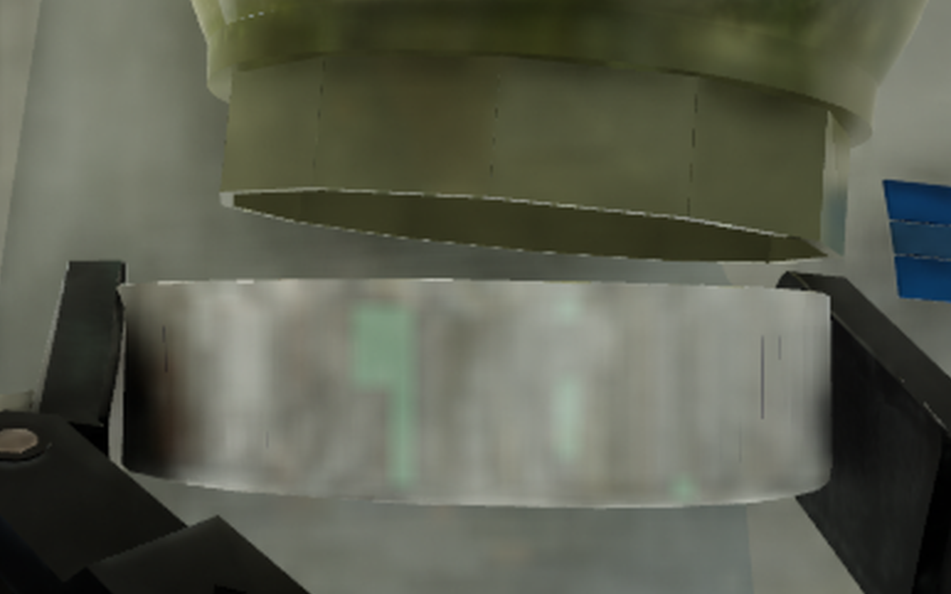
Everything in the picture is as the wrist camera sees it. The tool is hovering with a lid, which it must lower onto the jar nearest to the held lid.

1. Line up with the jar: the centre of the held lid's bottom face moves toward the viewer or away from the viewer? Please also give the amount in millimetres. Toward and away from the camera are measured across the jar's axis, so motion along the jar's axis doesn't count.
Can't tell exactly from this view: somewhere between 1.0 mm away and 18.0 mm away. A closer look or another angle would help.
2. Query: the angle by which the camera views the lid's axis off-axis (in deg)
88
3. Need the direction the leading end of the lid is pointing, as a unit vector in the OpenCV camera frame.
[0.02, -0.99, 0.12]
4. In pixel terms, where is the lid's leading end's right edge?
(821, 296)
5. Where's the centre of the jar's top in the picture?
(514, 232)
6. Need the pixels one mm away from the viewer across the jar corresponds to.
0.6
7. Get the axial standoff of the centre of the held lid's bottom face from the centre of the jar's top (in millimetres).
7.3
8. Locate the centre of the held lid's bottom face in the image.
(458, 291)
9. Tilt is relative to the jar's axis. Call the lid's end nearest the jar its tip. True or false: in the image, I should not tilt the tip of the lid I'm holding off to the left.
True
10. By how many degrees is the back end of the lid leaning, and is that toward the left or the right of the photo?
5°, toward the right.
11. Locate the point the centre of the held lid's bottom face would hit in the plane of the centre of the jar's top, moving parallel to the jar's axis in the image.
(463, 225)
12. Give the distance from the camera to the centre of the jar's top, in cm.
16.4 cm
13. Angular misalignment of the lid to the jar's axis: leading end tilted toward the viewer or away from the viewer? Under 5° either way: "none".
none
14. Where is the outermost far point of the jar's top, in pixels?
(508, 249)
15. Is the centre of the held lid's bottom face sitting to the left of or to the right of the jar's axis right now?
left
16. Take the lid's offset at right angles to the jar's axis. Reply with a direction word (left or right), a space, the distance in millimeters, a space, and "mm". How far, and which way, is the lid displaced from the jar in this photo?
left 5.5 mm
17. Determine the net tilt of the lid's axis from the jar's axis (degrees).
5
